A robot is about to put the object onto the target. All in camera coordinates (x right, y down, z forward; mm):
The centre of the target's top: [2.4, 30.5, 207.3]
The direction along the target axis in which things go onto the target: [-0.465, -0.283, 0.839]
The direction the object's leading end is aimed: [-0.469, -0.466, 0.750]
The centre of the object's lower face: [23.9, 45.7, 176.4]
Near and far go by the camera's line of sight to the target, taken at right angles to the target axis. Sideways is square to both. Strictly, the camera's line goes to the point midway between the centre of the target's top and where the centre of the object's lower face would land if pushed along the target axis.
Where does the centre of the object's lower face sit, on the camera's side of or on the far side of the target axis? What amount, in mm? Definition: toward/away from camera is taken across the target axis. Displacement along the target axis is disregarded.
Far side, 6 mm
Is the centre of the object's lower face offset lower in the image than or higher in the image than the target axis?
Lower
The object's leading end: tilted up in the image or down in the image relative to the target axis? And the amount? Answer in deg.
Up, 7.2 degrees
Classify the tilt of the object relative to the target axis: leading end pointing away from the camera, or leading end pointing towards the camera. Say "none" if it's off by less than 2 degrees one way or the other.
Towards
